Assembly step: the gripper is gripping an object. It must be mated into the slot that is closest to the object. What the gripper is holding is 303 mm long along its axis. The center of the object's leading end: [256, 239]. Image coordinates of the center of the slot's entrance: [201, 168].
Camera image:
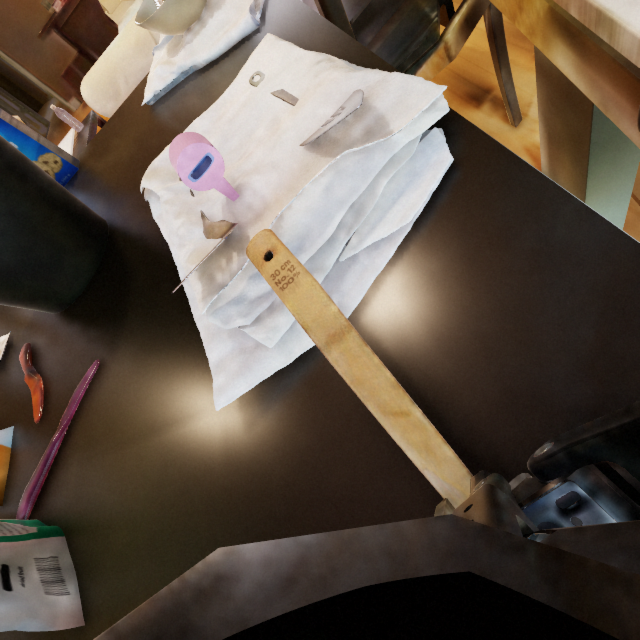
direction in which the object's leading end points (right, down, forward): [-0.55, -0.67, 0.51]
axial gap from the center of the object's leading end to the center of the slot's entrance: 125 mm
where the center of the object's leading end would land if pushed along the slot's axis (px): [202, 168]

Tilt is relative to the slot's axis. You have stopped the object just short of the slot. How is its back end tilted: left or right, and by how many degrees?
Right, 4°

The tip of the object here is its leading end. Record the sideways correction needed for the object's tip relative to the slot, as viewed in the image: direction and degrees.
Right, 4°

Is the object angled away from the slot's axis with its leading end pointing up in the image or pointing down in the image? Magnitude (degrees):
up, 6°

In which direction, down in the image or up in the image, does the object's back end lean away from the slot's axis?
down
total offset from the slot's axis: 0 mm
